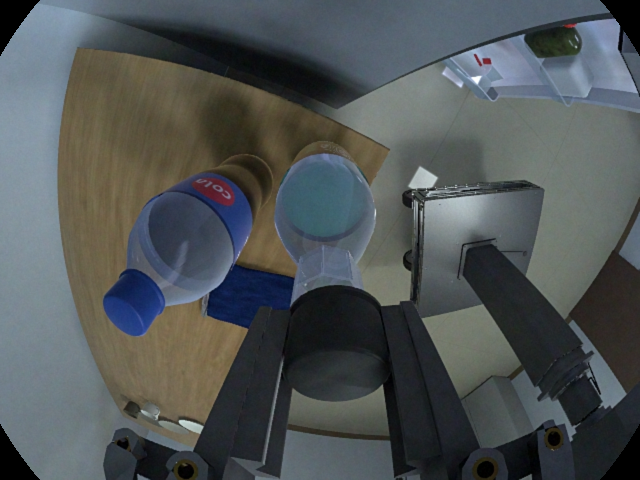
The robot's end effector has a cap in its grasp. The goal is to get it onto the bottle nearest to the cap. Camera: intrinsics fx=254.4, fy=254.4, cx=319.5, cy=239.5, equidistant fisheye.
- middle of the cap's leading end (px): (335, 323)
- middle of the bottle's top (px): (327, 303)
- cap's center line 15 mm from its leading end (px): (336, 354)
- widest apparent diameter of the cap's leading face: 98 px
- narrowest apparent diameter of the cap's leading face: 68 px
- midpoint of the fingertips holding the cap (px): (336, 329)
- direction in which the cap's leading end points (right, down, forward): [0.02, -0.45, 0.89]
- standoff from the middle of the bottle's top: 10 mm
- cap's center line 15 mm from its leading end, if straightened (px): (337, 354)
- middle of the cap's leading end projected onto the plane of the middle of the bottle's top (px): (334, 306)

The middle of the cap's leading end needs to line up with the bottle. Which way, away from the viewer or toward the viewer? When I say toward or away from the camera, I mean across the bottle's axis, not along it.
toward

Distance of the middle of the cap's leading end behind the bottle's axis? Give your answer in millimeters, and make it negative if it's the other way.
2

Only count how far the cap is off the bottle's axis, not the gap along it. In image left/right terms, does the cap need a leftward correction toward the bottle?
Yes

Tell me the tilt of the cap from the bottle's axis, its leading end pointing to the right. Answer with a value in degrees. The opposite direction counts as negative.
1.1
